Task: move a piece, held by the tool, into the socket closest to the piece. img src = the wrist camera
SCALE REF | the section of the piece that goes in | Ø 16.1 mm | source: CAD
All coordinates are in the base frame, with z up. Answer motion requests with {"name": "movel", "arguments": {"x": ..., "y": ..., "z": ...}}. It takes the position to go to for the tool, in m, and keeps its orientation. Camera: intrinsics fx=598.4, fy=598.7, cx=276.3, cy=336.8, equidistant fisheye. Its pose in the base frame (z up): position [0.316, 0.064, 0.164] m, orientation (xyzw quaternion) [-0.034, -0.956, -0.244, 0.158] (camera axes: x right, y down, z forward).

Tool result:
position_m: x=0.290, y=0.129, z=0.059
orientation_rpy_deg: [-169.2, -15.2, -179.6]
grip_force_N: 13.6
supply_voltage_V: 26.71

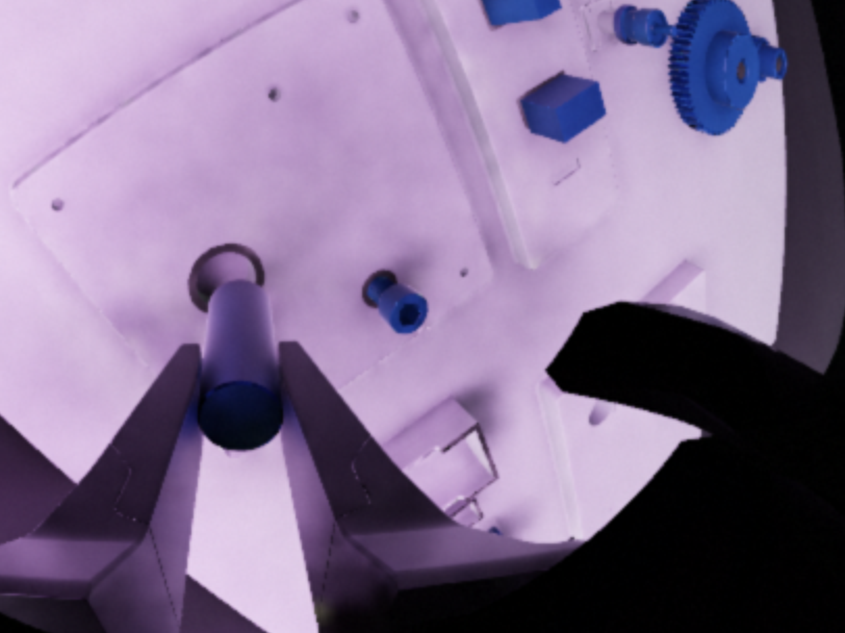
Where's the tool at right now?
x=0.290, y=0.129, z=0.059
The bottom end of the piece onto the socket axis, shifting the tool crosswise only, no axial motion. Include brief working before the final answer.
Now at x=0.290, y=0.129, z=0.059
Move by x=0.000, y=-0.002, z=0.000
x: 0.290 + 0.000 = 0.290
y: 0.129 - 0.002 = 0.127
z: 0.059 + 0.000 = 0.059
So: {"name": "movel", "arguments": {"x": 0.290, "y": 0.127, "z": 0.059}}
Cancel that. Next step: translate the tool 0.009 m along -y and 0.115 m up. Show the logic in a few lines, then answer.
Now at x=0.290, y=0.129, z=0.059
Move by x=0.000, y=-0.009, z=0.115
x: 0.290 + 0.000 = 0.290
y: 0.129 - 0.009 = 0.120
z: 0.059 + 0.115 = 0.174
So: {"name": "movel", "arguments": {"x": 0.290, "y": 0.120, "z": 0.174}}
